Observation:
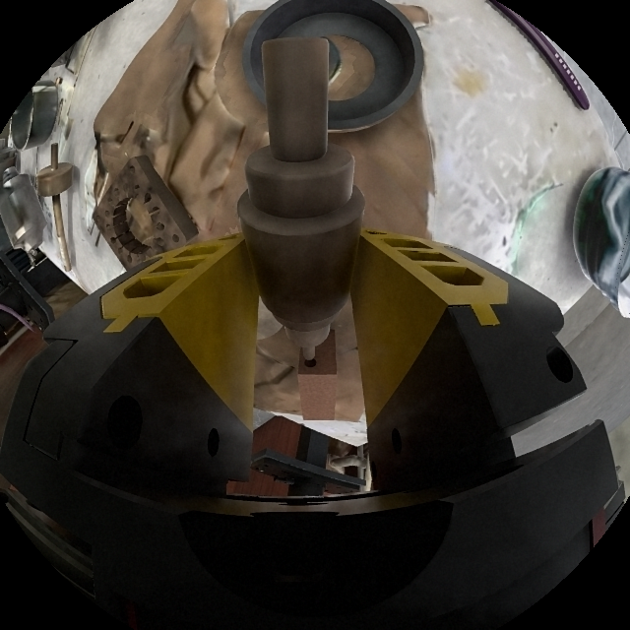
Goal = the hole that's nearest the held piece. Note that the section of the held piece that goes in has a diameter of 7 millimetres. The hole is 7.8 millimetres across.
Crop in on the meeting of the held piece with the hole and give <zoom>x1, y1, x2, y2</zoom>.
<zoom>260, 300, 360, 400</zoom>
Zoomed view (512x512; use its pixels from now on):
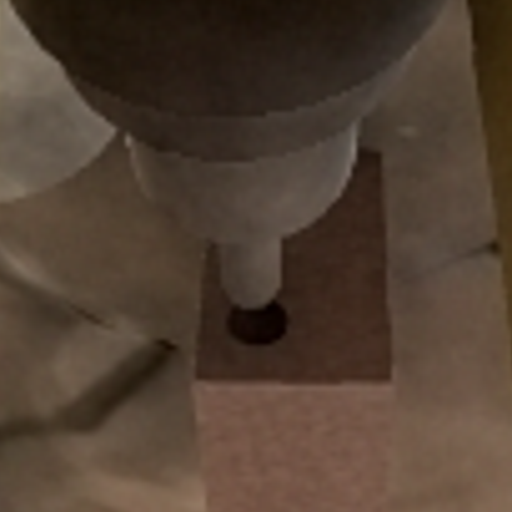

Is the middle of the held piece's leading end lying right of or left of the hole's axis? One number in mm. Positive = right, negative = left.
0

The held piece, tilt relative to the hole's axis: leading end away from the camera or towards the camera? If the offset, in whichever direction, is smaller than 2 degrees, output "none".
away

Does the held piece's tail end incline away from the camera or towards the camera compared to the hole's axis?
towards

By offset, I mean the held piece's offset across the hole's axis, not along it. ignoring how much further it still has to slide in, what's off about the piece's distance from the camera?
it's too far
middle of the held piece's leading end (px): x=251, y=282
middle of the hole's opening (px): x=257, y=321
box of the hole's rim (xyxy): [226, 298, 289, 346]
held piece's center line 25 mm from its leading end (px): x=245, y=181
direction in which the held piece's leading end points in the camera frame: [0.00, 0.55, 0.84]
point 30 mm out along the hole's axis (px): x=247, y=127
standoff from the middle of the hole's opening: 5 mm
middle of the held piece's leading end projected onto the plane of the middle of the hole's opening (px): x=253, y=312
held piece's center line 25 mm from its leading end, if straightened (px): x=242, y=116
